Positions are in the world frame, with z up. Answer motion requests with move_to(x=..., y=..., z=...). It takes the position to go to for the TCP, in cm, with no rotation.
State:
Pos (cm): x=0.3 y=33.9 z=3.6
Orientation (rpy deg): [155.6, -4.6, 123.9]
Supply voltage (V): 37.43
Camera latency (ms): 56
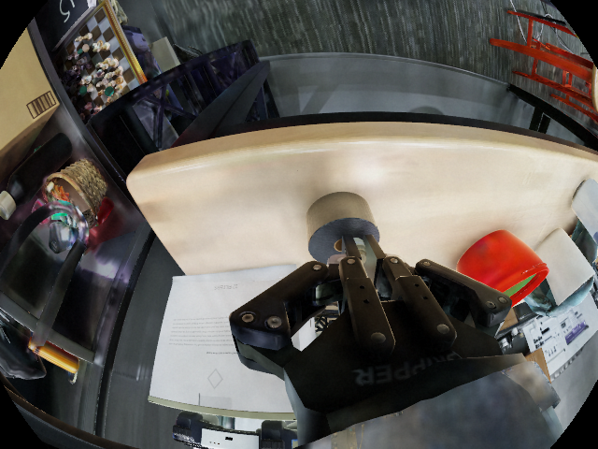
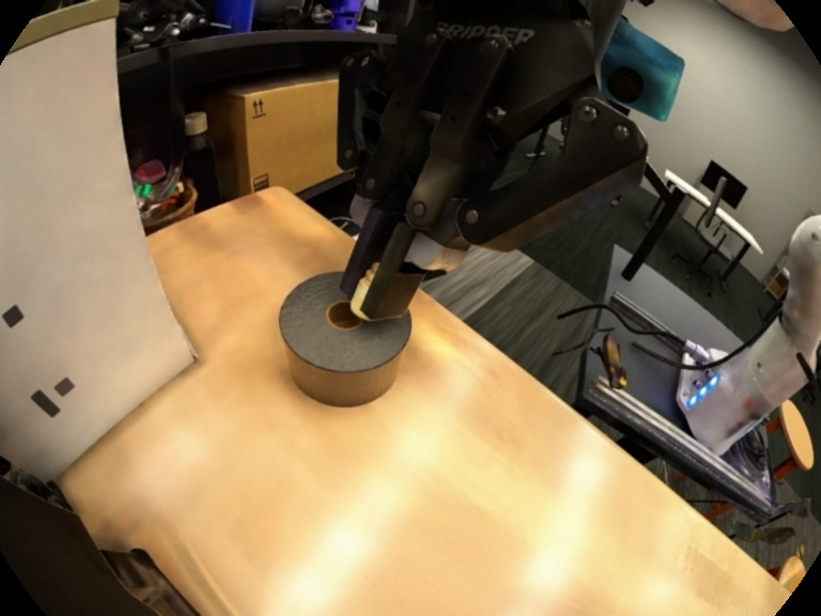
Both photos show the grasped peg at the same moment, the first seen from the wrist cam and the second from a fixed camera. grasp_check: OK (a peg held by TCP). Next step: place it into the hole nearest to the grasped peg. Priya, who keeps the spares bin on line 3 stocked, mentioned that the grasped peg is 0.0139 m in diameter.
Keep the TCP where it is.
move_to(x=0.3, y=33.9, z=3.6)
